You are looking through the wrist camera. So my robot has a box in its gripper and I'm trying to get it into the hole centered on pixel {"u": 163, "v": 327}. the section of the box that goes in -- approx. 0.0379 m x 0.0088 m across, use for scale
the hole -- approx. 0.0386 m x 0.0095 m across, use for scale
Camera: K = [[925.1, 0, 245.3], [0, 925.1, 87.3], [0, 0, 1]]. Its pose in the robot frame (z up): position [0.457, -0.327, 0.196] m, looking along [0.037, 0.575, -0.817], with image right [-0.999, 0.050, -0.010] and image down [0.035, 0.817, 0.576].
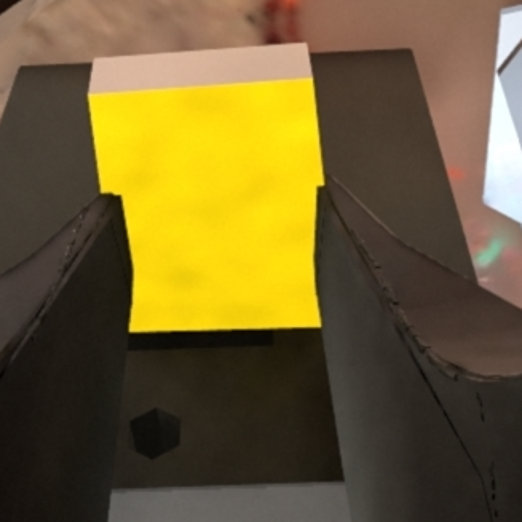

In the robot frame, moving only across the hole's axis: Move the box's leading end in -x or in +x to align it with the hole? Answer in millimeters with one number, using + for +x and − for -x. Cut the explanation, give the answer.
+11.7
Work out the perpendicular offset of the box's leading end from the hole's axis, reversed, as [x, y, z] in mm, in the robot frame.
[11.7, 0.0, 1.9]
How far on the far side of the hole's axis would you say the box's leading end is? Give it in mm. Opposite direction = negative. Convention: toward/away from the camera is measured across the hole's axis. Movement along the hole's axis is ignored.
+0.2
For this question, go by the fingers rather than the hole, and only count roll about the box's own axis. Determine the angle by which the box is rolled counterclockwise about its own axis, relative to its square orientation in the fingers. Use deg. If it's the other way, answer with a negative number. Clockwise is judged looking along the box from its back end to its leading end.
+1
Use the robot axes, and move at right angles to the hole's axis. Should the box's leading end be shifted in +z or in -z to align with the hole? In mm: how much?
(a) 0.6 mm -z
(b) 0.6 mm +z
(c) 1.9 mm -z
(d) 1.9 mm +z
d
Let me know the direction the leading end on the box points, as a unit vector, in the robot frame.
[0.06, 1.00, -0.02]
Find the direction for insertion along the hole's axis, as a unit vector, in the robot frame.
[0.00, 1.00, 0.00]
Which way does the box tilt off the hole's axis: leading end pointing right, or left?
Left
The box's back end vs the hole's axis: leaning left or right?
Right
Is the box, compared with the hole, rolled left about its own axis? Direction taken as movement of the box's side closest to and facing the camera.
No
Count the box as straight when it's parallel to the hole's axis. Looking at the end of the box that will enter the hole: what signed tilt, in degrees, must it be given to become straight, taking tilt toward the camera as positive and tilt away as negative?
2°
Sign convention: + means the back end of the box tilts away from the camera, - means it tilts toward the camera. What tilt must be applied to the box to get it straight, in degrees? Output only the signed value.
+2
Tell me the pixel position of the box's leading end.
(229, 308)
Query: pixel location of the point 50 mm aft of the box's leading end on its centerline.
(228, 78)
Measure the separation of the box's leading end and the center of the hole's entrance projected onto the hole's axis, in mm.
2.3 mm
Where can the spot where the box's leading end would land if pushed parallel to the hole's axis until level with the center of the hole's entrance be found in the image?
(229, 317)
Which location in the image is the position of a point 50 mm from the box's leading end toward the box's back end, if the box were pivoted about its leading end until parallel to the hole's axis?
(208, 74)
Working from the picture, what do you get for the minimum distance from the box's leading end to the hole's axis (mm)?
11.9 mm
